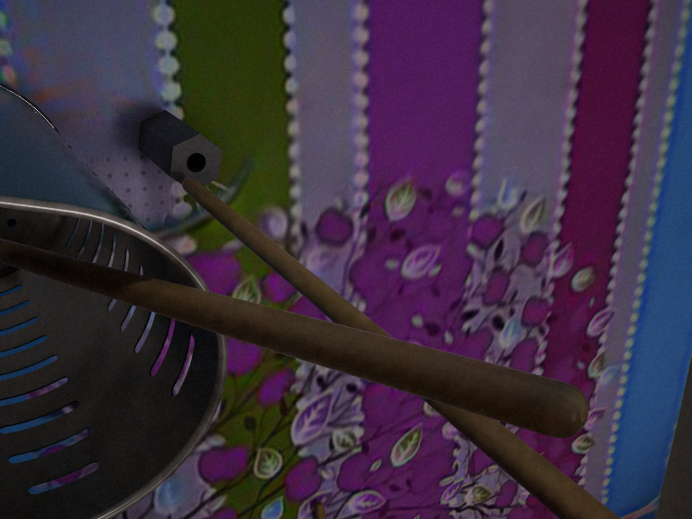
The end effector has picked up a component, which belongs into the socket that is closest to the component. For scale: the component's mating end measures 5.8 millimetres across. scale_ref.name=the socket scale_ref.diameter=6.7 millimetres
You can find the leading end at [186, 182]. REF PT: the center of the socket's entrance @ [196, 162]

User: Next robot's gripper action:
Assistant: Swing the component's back end 6 deg to the left and 6 deg toward the top of the picture, pivoting on its leading end. Shift the component 5 mm to the right and 5 mm toward the top of the picture. Then slide it straight in.
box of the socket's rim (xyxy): [186, 152, 205, 172]
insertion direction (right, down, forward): [-0.49, -0.36, 0.80]
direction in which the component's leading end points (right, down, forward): [-0.58, -0.43, 0.70]
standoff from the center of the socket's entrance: 4 mm
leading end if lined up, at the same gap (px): [200, 166]
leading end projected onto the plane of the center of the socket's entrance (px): [182, 178]
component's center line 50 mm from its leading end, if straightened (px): [244, 232]
